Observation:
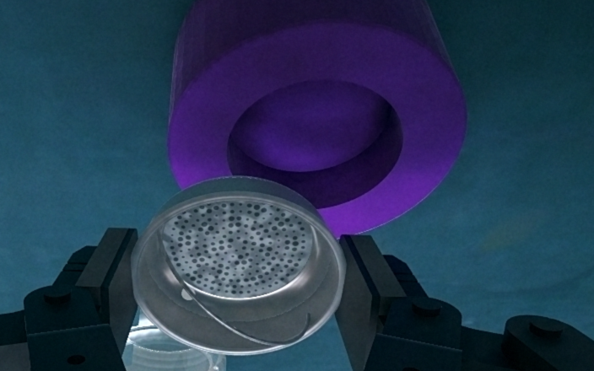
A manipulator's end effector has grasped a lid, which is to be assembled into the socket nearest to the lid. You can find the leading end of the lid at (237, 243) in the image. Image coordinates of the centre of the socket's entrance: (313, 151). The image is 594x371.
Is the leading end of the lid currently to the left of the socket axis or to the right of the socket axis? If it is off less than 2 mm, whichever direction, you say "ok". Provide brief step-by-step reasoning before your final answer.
Leading end at (237, 243), socket at (313, 151)
Gap along the axis ≈ 42.9 mm
Pushed straight in, it lands at (234, 132)
Its miss has a component of 77.2 px to the left
Scale that way ≈ 3.31 px/mm
Offset = 77.2 / 3.31 = 23.3 mm
Answer: left

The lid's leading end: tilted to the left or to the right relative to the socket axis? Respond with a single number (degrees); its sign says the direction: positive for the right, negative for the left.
0

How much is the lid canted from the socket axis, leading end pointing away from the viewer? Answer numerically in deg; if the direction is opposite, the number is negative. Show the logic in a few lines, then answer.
If it were straight, the lid would be seen about 51° from end-on
It's seen about 39° from end-on
Its back end leans 51 - 39 = 12° toward the viewer, so its leading end points away from the viewer
Answer: 12

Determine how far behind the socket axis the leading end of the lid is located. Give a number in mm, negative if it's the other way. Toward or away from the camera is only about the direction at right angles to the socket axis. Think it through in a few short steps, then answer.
Leading end at (237, 243), socket at (313, 151)
Gap along the axis ≈ 42.9 mm
Pushed straight in, it lands at (234, 132)
Its miss has a component of 27.0 px toward the viewer
Scale that way ≈ 2.46 px/mm
Offset = 27.0 / 2.46 = 11.0 mm
Answer: -11.0
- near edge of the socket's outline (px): (311, 80)
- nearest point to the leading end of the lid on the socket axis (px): (329, 262)
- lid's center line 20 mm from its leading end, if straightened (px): (238, 309)
